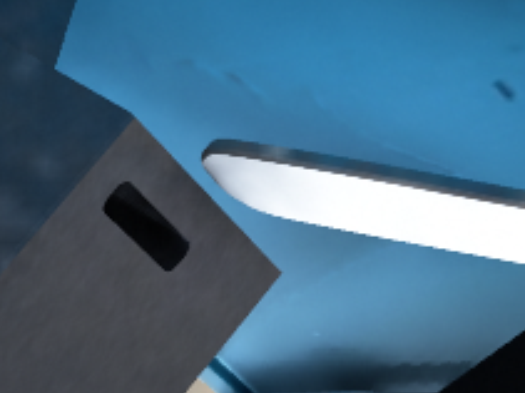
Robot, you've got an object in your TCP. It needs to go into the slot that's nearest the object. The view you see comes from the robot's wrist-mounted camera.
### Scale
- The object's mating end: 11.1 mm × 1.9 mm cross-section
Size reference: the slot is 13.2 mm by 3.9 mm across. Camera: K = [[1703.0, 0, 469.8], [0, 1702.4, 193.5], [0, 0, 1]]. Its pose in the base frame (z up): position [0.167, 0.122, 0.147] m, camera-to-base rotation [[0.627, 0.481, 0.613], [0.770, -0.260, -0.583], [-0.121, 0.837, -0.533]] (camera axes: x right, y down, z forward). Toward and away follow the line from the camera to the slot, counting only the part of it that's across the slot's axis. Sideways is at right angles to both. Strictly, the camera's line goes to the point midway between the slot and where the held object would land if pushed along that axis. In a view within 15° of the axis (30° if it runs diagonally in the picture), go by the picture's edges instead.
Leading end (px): (212, 170)
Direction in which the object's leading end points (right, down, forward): [-0.79, -0.14, 0.59]
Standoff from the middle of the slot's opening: 3.5 mm
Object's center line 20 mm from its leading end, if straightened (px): (343, 246)
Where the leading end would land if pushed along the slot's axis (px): (191, 158)
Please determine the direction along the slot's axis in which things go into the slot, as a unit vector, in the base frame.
[-0.23, -0.81, -0.54]
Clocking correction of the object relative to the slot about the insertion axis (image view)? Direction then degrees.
CCW 4 deg
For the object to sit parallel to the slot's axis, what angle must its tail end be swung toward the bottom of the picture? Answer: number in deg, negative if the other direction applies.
14
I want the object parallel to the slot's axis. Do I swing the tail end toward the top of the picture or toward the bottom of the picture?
Down
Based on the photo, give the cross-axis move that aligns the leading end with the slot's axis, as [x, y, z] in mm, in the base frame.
[0.2, -4.6, 6.8]
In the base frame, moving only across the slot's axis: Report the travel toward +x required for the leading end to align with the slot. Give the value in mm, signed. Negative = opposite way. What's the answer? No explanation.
0.2
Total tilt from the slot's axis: 14°
